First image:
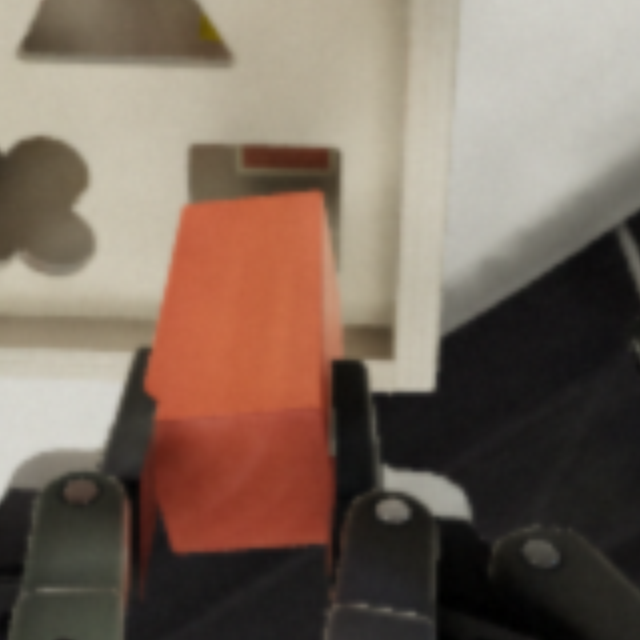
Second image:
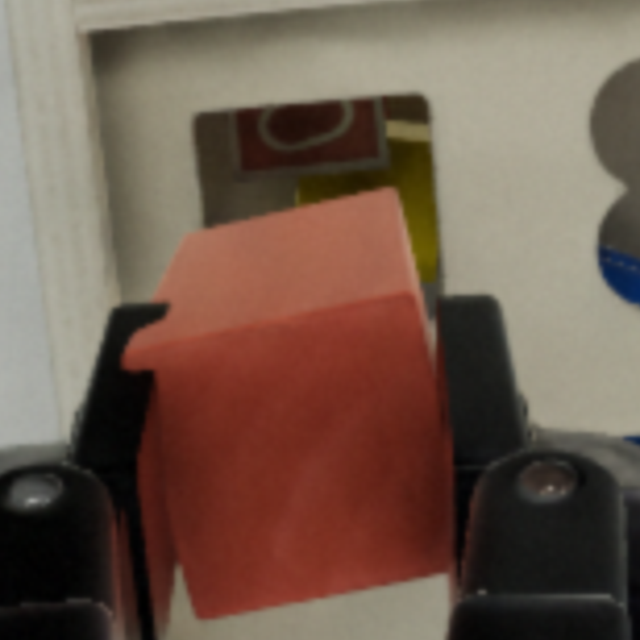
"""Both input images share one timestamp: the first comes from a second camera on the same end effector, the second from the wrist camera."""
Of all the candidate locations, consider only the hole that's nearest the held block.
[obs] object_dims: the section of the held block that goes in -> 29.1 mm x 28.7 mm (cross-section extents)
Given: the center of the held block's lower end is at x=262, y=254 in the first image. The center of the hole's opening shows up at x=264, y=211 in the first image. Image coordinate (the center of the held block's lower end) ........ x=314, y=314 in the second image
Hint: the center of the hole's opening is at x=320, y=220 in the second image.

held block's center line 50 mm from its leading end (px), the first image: x=249, y=437
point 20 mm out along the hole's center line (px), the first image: x=258, y=263
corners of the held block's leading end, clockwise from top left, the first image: x=181, y=203, x=321, y=186, x=341, y=303, x=207, y=317
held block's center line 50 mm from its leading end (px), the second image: x=301, y=431
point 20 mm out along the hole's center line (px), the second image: x=320, y=247
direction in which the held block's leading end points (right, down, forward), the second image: [0.10, -0.27, 0.96]
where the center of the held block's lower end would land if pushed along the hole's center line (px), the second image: x=314, y=270
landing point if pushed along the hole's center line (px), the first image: x=270, y=183

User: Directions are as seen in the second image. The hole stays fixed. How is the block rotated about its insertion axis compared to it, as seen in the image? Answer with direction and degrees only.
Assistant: counterclockwise 9 degrees

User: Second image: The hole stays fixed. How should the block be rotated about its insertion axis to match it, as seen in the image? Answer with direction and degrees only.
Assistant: clockwise 9 degrees

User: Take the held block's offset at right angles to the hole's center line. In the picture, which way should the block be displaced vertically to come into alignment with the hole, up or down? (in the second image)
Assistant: Up

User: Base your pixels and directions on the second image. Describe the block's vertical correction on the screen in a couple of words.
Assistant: Move it up

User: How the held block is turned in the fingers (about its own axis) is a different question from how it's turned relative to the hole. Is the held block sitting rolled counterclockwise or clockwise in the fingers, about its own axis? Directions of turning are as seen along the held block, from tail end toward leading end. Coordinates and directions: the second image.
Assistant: counterclockwise

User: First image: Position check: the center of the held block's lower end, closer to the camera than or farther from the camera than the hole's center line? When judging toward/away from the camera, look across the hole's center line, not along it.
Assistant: closer

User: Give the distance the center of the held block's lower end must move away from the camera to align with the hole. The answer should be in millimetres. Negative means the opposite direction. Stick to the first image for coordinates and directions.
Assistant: 7.6
